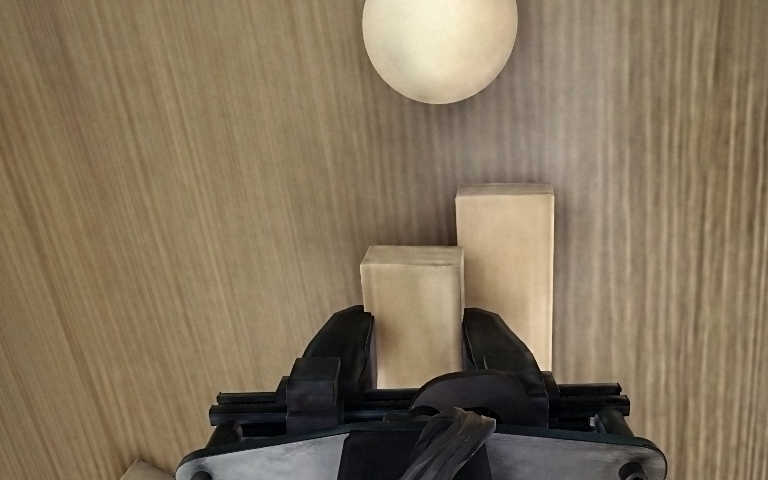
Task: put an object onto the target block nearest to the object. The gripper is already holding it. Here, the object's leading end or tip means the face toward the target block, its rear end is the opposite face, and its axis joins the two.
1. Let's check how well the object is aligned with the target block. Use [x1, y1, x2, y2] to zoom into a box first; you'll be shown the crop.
[150, 30, 600, 480]
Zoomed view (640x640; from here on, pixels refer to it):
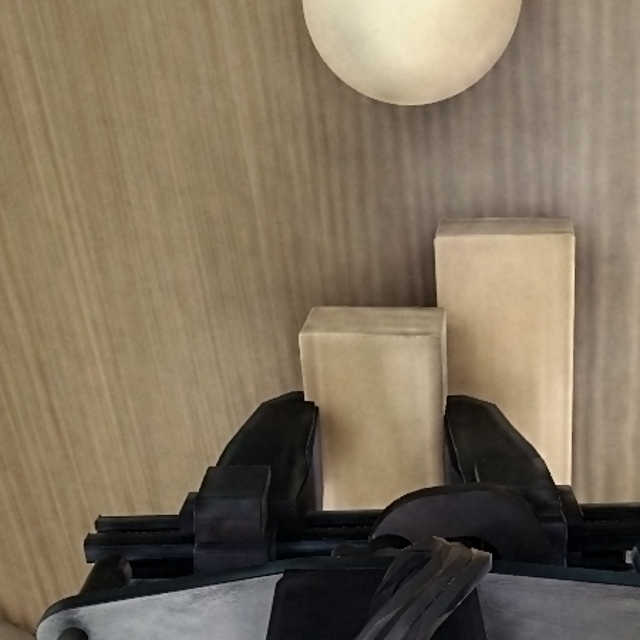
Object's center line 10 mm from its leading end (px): [378, 449]
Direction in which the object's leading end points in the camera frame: [0.18, -0.39, 0.90]
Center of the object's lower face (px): [384, 425]
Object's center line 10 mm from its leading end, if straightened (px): [378, 448]
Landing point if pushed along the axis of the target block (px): [388, 412]
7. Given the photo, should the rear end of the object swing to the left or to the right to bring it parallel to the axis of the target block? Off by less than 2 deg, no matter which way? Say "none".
none
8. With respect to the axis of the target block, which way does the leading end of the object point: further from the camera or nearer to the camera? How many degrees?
2 deg nearer
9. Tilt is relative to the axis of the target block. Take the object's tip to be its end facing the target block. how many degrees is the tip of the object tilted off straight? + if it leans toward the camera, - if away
+2°
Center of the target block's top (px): [506, 423]
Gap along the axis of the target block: 6.2 mm
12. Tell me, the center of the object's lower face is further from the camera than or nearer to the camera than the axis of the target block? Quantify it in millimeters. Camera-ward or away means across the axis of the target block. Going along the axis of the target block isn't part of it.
2.1 mm further
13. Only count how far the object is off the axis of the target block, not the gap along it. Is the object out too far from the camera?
Yes
